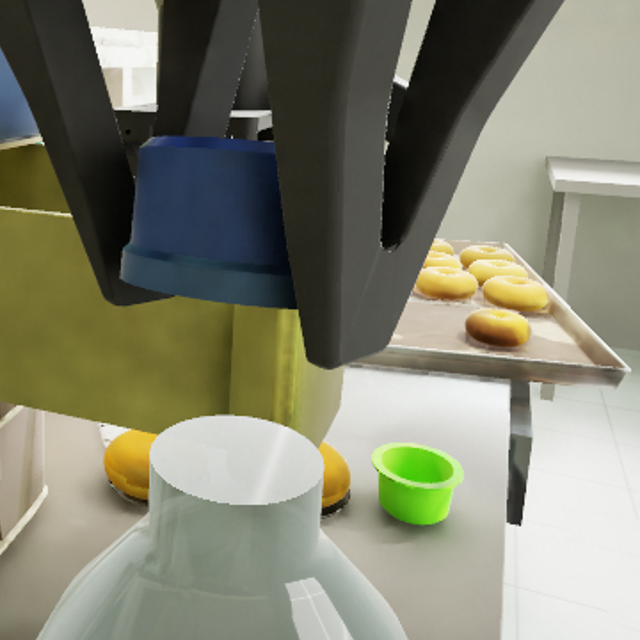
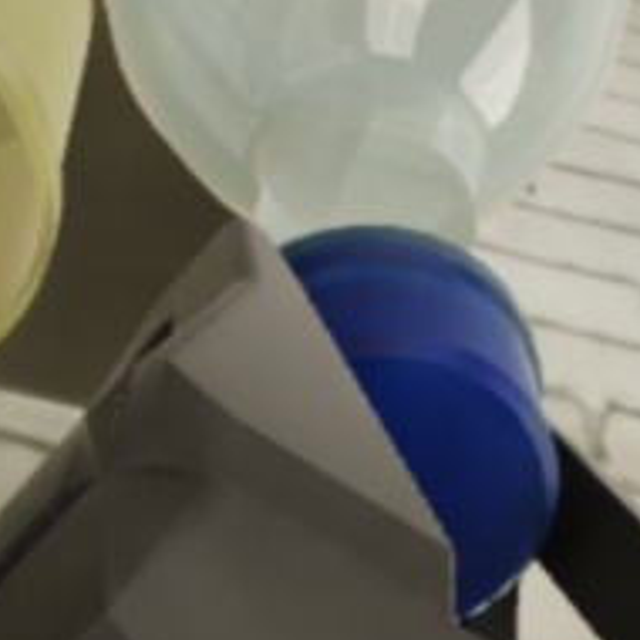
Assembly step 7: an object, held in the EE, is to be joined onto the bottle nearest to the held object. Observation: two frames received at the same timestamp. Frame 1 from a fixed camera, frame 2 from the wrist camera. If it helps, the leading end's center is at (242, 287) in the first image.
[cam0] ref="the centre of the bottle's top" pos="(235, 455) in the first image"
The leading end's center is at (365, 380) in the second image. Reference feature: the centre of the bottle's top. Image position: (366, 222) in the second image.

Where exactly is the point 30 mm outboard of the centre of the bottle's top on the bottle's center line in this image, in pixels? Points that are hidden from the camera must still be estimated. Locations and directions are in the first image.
(244, 263)
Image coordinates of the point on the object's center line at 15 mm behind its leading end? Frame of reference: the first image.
(253, 183)
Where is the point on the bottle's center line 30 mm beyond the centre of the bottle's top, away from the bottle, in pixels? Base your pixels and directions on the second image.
(365, 404)
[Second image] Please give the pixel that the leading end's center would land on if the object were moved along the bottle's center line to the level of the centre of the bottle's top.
(365, 224)
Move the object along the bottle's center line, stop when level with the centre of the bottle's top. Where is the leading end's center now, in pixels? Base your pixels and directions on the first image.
(235, 456)
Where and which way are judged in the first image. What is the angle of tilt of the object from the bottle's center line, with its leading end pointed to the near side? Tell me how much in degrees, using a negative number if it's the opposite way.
10
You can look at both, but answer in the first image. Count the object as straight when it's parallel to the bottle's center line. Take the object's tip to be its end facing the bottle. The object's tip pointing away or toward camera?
toward
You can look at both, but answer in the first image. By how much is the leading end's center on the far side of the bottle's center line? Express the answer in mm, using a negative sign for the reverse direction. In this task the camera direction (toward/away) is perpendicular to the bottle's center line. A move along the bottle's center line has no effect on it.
-0.2
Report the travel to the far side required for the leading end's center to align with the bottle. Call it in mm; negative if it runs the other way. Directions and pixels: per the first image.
0.2
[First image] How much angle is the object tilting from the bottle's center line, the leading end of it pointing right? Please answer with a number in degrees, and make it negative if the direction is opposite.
-3
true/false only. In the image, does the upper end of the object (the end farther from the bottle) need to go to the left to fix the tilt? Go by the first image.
true
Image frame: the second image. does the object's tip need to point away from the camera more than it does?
no
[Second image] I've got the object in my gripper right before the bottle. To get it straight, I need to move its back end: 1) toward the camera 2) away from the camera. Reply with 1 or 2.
2
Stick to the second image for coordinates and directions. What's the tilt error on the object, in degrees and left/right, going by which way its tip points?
3° left
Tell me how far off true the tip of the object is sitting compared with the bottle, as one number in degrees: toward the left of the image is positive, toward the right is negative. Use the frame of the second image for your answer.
3°
